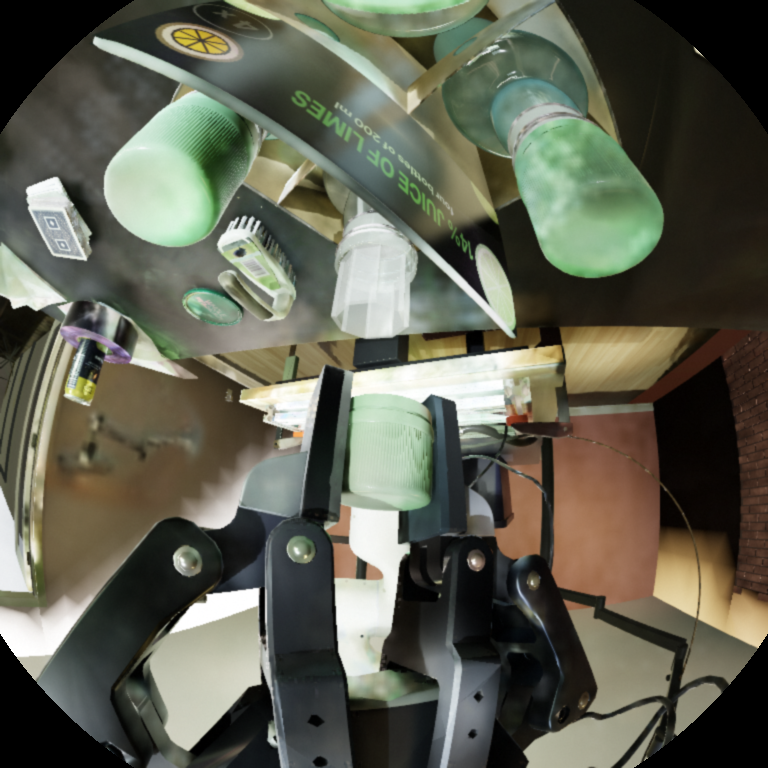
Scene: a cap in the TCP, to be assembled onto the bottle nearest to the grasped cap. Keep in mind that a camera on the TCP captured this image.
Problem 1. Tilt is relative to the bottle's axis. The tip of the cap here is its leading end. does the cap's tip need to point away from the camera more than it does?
no
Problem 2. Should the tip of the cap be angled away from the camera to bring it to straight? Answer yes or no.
no
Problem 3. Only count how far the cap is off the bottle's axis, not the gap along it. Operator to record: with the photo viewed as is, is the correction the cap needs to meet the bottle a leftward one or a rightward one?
Leftward
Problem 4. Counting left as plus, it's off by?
-5.5 mm
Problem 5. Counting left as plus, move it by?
5.5 mm
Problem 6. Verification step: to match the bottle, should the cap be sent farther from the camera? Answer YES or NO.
NO
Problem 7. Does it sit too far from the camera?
Yes.
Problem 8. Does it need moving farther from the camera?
No.
